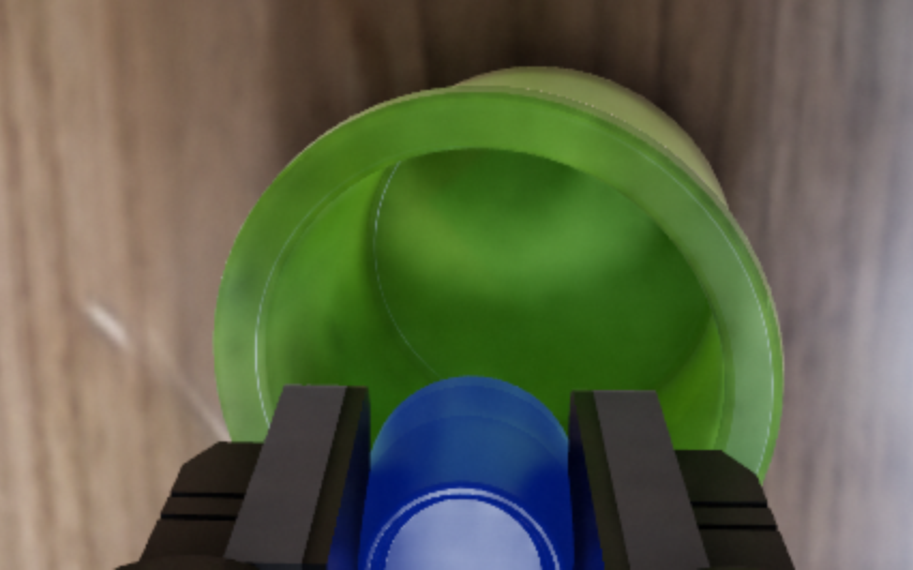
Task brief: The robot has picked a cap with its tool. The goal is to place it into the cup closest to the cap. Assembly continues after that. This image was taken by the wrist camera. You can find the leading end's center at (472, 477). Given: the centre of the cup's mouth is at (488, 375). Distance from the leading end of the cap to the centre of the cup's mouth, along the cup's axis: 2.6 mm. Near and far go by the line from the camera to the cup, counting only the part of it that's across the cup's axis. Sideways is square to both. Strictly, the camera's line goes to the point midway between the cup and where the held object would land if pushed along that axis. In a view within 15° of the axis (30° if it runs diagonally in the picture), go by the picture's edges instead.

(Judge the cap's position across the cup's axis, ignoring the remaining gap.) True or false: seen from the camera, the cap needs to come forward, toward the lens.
True

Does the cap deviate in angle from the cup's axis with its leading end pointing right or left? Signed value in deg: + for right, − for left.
-4.7

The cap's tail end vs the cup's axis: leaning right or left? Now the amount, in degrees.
right, 4.7°

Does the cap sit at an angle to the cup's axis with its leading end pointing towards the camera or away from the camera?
away

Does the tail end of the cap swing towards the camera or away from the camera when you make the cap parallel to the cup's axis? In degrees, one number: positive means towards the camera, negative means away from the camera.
-11.9
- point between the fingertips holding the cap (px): (466, 536)
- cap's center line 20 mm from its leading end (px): (465, 551)
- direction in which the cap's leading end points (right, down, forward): [0.05, -0.07, 1.00]
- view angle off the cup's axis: 24.8°
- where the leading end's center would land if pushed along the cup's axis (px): (477, 464)
